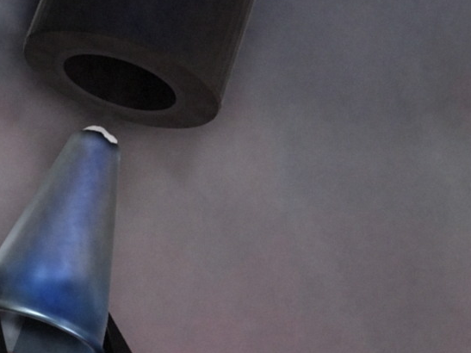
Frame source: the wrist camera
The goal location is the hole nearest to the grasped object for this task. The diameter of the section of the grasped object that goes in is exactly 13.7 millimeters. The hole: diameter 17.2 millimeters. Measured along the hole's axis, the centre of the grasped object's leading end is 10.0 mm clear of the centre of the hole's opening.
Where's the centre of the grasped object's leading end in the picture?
[100, 133]
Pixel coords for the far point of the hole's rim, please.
[112, 103]
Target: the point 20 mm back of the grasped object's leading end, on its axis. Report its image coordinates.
[56, 262]
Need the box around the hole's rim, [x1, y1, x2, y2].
[63, 54, 176, 110]
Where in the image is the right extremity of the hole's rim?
[175, 103]
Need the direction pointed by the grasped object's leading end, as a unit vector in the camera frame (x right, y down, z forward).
[0.31, -0.84, 0.44]
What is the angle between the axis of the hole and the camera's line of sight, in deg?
68
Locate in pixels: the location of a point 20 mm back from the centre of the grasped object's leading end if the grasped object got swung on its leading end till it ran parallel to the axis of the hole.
[51, 269]
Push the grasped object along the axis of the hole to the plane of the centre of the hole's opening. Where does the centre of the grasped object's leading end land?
[122, 68]
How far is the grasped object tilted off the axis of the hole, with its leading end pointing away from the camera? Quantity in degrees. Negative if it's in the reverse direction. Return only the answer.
13
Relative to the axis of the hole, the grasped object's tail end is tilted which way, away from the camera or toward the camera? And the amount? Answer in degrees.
13° toward
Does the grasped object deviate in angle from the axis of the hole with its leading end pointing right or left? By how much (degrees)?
1° left
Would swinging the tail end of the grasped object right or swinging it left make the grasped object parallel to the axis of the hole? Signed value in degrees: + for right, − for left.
-1
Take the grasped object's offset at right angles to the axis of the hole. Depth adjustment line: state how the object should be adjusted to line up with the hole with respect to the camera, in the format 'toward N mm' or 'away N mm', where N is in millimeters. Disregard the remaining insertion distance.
away 5.8 mm
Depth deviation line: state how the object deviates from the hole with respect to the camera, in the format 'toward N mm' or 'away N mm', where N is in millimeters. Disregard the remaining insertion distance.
toward 5.8 mm
